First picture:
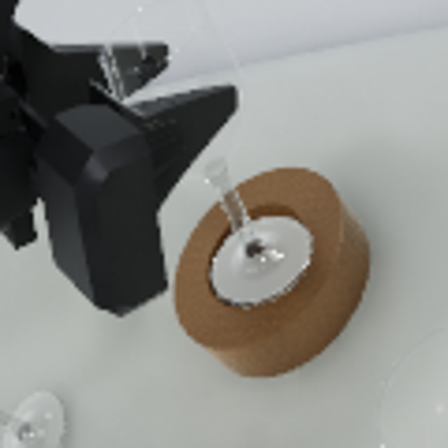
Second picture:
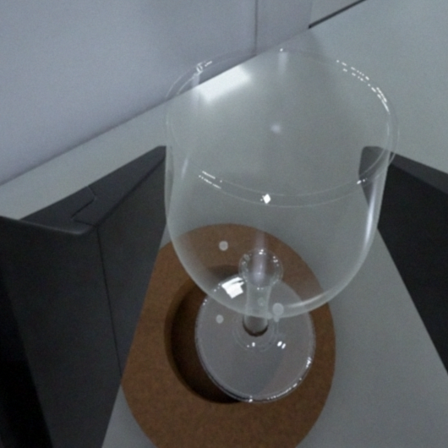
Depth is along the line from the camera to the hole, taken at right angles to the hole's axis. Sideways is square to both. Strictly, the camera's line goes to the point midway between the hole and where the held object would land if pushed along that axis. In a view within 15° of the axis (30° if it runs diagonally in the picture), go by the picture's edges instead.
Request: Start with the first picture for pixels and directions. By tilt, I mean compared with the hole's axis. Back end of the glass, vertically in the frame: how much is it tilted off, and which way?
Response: 11°, up
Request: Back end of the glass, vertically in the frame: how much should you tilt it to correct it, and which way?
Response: 11°, down
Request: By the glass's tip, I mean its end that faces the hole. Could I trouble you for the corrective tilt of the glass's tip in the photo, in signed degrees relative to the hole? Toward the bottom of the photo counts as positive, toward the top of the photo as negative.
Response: -11°
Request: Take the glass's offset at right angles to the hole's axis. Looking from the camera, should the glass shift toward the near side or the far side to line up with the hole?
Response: Far side
